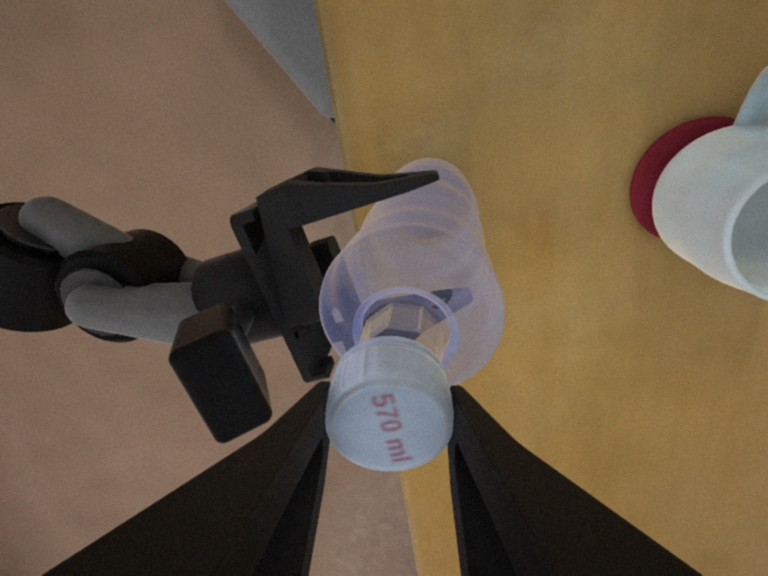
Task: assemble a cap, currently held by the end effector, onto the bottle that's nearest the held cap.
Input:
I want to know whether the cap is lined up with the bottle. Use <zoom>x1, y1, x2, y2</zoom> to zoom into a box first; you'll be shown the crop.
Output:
<zoom>270, 260, 480, 470</zoom>
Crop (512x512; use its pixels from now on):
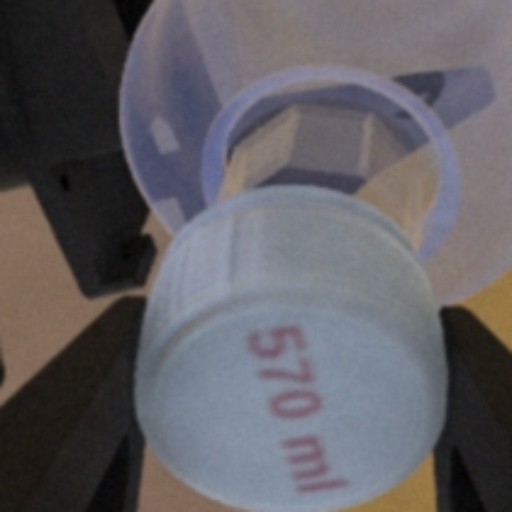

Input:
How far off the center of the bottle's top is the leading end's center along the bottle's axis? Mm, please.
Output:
10 mm

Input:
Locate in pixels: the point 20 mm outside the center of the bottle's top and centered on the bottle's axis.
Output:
(296, 353)

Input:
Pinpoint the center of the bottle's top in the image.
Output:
(315, 250)

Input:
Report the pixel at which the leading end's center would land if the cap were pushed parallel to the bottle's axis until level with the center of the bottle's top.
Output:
(301, 250)

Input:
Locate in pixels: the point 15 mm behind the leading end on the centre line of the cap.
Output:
(290, 388)

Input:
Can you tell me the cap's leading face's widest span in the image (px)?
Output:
271 px

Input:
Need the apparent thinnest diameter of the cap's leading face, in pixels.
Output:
213 px

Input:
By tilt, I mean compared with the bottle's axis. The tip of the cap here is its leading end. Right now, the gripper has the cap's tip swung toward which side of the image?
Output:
Left

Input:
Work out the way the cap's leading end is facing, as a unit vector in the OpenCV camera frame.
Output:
[0.02, -0.46, 0.89]
